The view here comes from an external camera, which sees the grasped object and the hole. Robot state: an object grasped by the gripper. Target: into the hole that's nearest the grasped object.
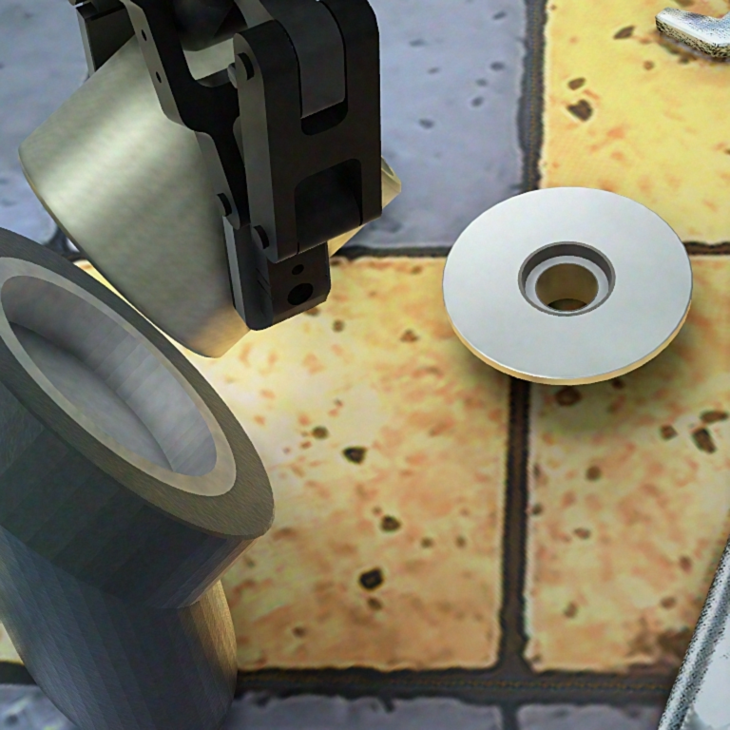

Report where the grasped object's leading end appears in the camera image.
(119, 253)
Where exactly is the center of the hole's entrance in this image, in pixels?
(111, 374)
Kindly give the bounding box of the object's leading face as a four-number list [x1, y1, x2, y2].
[15, 146, 219, 361]
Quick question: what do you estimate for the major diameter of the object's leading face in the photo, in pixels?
292 px
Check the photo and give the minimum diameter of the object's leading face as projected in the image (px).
55 px
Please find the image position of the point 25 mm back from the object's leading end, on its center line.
(195, 182)
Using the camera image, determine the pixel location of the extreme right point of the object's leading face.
(219, 358)
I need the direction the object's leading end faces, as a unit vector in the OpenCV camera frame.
[-0.73, 0.67, 0.13]
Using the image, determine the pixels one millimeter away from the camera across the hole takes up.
1.3
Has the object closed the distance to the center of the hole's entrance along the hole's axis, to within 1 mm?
no
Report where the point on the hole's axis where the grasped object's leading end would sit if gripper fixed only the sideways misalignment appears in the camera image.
(186, 293)
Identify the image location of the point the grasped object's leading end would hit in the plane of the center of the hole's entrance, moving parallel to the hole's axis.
(42, 337)
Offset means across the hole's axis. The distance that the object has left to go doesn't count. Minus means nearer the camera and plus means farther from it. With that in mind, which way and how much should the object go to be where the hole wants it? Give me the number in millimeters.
+14.0 mm
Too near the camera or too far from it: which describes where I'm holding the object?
Too near the camera.
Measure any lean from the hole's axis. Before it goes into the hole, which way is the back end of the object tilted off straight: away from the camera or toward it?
The back end is tilted 5.5° away from the camera.
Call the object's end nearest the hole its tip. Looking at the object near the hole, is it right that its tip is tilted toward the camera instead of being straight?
Yes
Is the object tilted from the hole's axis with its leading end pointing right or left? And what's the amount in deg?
left, 4.2°
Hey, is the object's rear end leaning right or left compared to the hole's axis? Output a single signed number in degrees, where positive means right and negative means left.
+4.2
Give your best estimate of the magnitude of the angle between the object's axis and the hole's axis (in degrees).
7.0°
